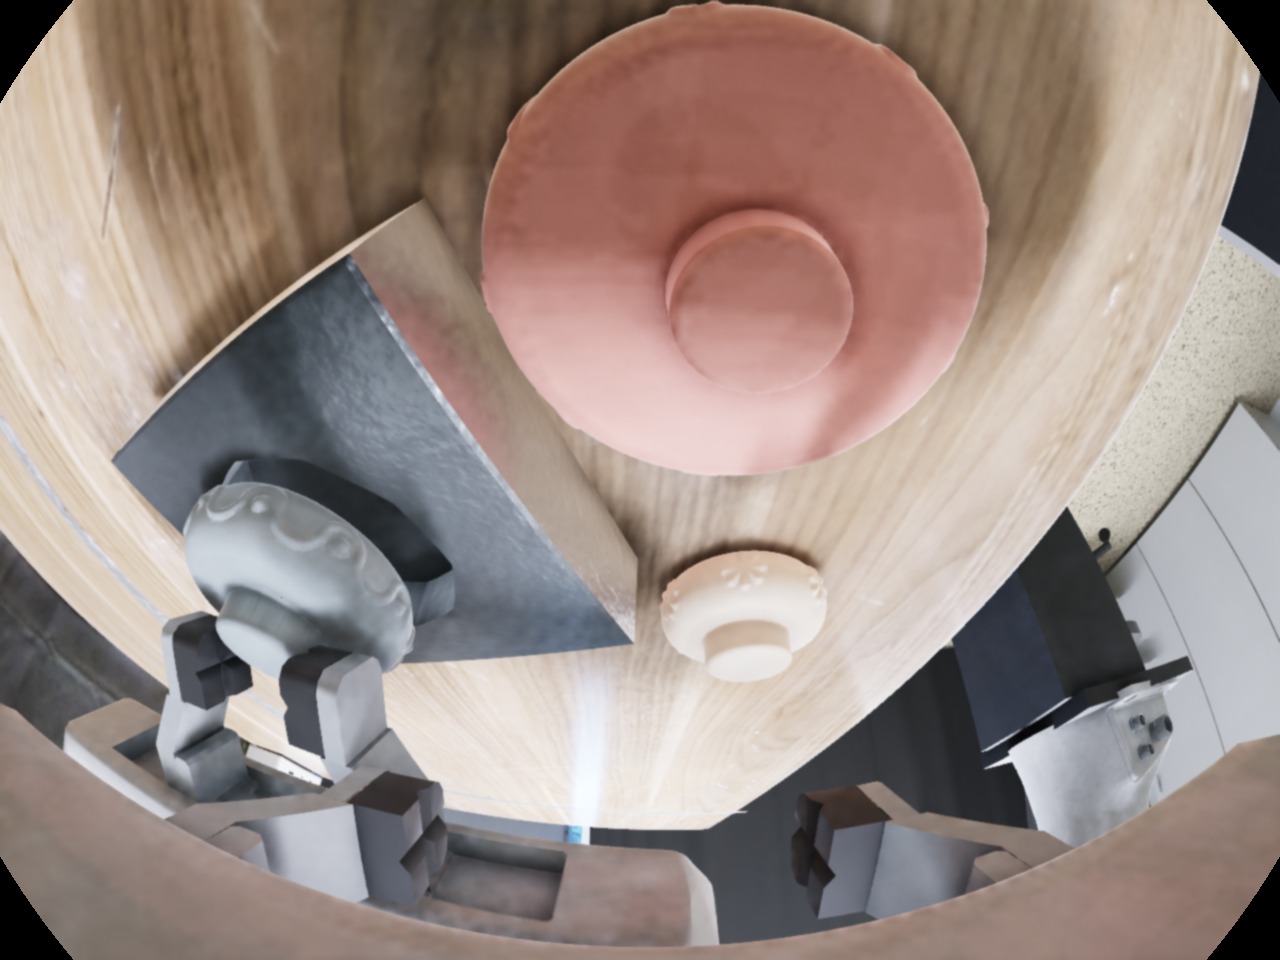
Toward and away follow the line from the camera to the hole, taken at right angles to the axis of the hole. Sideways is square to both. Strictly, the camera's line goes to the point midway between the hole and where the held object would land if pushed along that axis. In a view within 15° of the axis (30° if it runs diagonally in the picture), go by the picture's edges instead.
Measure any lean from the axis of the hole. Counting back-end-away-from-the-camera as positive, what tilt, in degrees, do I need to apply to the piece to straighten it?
2 degrees
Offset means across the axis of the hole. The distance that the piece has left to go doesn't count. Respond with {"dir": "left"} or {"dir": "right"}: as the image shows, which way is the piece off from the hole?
{"dir": "left"}
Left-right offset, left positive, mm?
4.3 mm
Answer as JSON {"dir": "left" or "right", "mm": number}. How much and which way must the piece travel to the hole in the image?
{"dir": "right", "mm": 4.3}
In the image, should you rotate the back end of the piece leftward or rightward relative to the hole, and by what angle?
Rightward, 3°
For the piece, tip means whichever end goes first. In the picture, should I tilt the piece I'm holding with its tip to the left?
Yes
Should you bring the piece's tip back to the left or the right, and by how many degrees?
The left, 3°
